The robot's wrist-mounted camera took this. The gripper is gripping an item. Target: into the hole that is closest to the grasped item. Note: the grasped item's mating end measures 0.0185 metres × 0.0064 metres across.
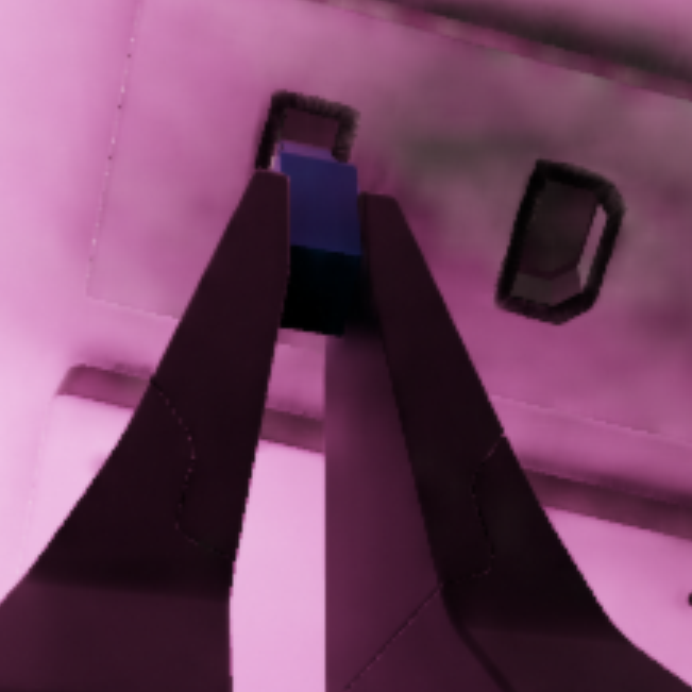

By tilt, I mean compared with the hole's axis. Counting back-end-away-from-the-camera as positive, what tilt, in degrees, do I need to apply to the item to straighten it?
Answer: 7 degrees
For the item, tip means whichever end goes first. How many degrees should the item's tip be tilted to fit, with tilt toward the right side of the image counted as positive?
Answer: 11°
